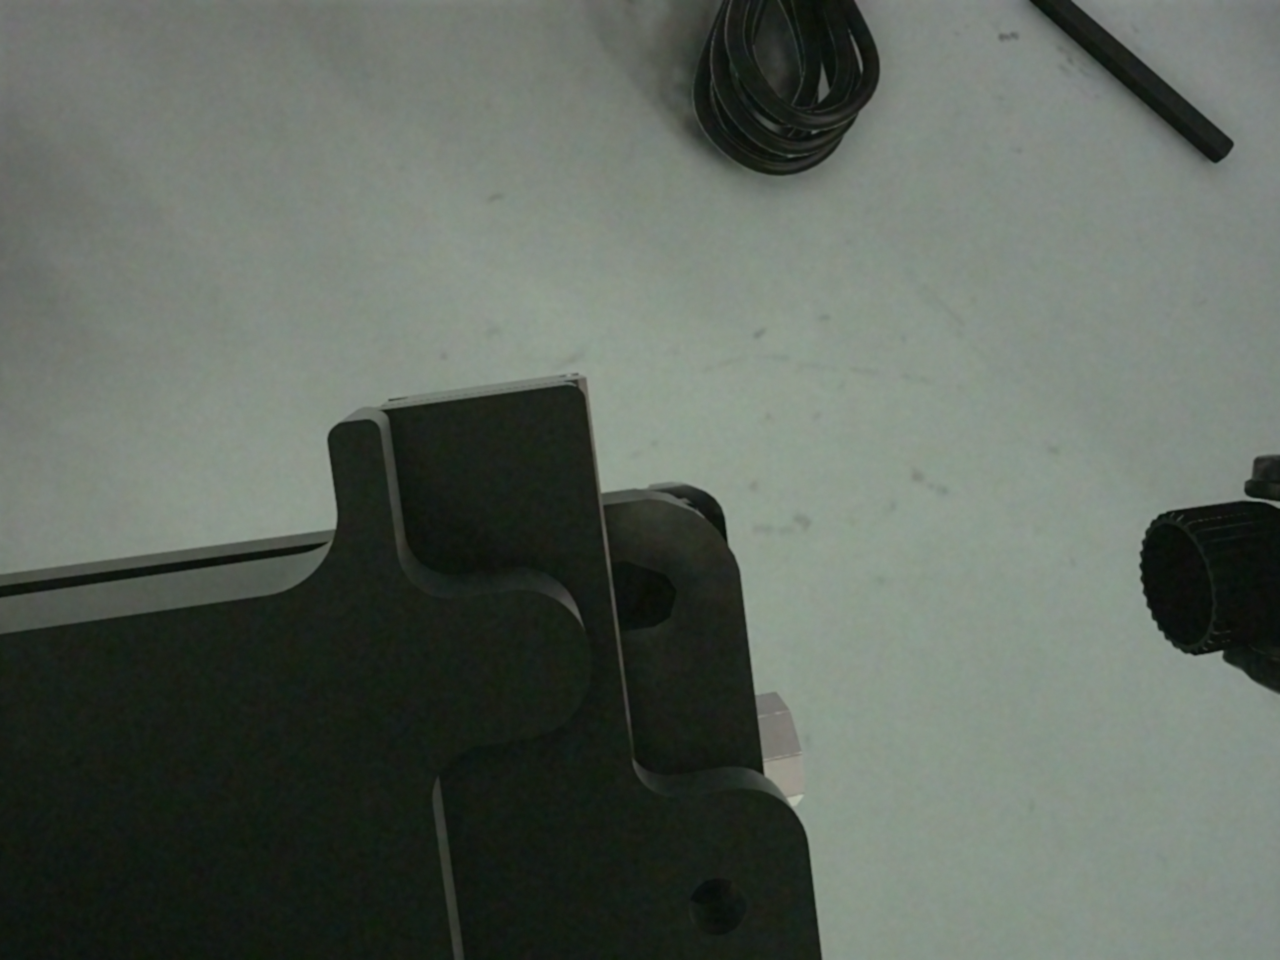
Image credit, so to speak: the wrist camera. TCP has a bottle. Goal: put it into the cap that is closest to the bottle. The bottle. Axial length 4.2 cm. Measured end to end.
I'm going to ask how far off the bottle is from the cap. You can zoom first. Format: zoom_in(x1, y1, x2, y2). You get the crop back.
zoom_in(650, 320, 1280, 950)
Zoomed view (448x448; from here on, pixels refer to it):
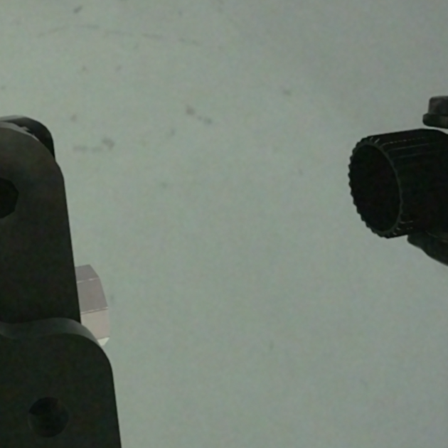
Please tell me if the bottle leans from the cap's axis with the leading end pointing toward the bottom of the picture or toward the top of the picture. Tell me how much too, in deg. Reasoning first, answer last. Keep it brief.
Leading end at [96, 304]
10 mm back along its center line: [31, 317]
If it were straight, that would be at [31, 317]
The difference has a component of 0.3 px toward the bottom of the picture
At about 7.01 px/mm, that's 0.3 / 7.01 = 0.0 mm
Its back end leans asin(0.0 / 10) = 0° that way
Answer: 0°
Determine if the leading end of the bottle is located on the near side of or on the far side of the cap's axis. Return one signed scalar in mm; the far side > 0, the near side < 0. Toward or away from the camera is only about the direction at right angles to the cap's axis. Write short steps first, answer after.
Leading end at [96, 304], cap at [374, 187]
Gap along the axis ≈ 45.4 mm
Pushed straight in, it lands at [374, 250]
Its miss has a component of 14.6 px to the far side
Scale that way ≈ 3.37 px/mm
Offset = 14.6 / 3.37 = 4.3 mm
Answer: 4.3
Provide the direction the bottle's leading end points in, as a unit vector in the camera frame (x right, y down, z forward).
[0.97, -0.16, 0.19]
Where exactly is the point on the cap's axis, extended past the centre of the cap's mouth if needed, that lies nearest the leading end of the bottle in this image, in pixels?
[91, 239]
